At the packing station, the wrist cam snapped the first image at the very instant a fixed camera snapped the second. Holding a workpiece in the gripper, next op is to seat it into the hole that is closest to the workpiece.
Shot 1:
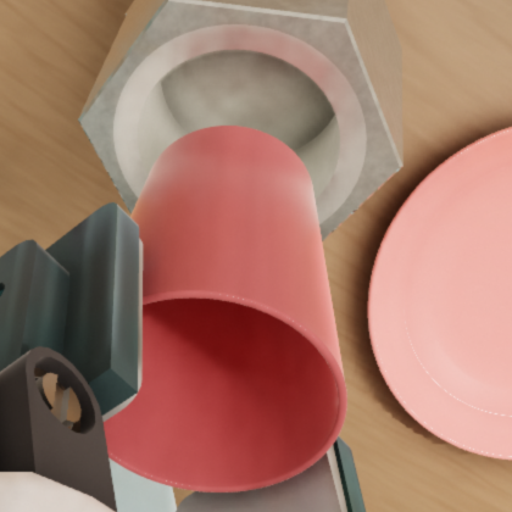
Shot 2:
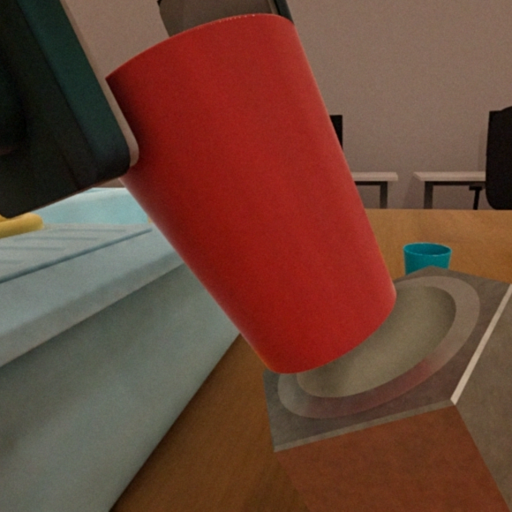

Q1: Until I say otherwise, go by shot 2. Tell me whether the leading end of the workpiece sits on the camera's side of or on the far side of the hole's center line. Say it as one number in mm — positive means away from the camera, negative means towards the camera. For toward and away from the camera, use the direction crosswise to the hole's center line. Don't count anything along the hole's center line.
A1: -1

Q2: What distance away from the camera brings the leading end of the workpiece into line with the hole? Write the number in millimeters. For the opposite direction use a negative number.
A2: +1

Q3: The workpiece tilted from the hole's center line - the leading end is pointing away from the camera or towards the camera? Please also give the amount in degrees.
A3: away, 3°
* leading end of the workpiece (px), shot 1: [228, 198]
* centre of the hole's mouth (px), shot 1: [236, 144]
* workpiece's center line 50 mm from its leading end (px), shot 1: [204, 385]
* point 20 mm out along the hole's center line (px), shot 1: [223, 203]
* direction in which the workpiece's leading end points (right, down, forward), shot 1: [0.16, -0.66, 0.74]
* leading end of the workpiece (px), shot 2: [329, 321]
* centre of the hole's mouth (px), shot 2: [372, 332]
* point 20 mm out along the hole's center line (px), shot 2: [330, 254]
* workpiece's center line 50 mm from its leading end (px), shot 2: [205, 101]
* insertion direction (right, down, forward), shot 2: [0.47, 0.87, 0.14]
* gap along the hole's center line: 8 mm
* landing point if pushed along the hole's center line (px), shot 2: [345, 351]
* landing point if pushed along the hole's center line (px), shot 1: [233, 176]
